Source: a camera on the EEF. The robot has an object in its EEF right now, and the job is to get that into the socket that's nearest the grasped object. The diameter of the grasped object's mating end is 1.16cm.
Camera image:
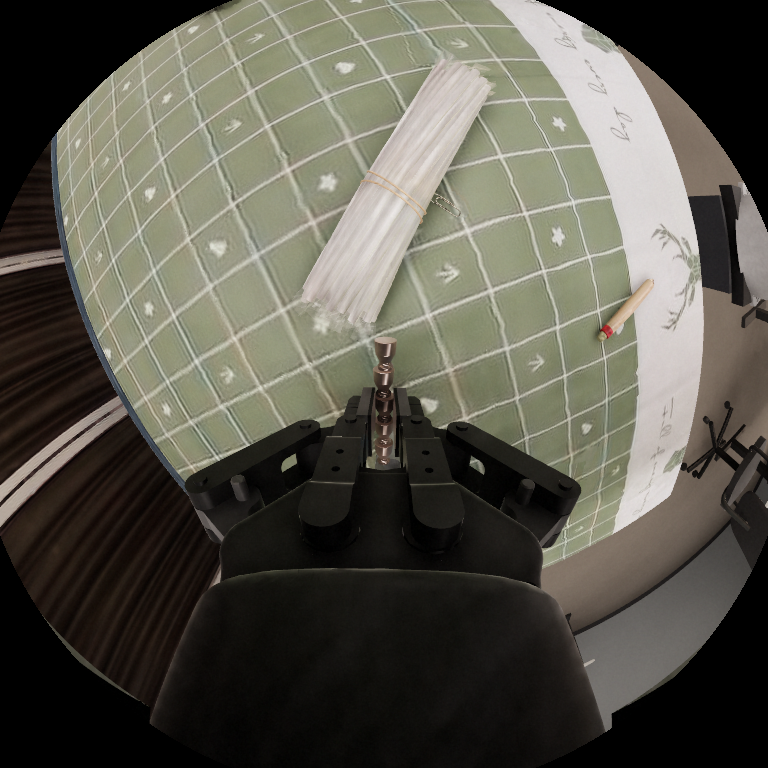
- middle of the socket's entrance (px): (391, 464)
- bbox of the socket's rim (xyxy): [382, 458, 401, 470]
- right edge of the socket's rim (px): (401, 465)
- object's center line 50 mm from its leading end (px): (384, 391)
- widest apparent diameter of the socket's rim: 19 px
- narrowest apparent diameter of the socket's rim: 12 px
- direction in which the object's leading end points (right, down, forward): [-0.01, 0.90, 0.43]
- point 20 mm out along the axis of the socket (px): (395, 439)
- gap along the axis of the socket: 3.7 mm
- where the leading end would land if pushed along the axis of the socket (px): (383, 465)
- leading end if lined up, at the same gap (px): (392, 460)
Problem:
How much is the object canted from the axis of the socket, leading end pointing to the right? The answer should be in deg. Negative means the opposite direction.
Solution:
4.5
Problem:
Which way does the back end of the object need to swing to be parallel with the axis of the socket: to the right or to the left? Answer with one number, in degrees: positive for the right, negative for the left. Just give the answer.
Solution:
4.5
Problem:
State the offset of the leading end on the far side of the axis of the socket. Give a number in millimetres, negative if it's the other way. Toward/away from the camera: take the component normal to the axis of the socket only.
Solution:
-2.4
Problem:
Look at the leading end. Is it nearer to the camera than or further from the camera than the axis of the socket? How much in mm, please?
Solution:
nearer, 2.4 mm
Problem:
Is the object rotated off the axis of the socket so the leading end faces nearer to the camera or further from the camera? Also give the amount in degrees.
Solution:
further, 2.7°
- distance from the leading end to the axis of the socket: 6.1 mm
